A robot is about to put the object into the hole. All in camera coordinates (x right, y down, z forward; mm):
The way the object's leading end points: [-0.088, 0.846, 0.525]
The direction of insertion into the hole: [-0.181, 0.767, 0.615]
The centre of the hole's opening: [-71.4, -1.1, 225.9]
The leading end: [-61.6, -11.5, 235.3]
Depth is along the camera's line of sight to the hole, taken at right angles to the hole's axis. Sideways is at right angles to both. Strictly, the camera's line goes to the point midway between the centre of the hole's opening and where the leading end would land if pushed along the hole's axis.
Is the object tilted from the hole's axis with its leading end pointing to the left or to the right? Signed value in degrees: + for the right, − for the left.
+3.7
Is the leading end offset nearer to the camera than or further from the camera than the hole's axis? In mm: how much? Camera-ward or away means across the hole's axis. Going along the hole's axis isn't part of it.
Further, 11.6 mm
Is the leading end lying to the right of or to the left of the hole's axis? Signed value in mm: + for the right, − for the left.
+12.0
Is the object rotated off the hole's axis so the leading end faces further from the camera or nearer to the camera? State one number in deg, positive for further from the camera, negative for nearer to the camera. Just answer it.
-7.9
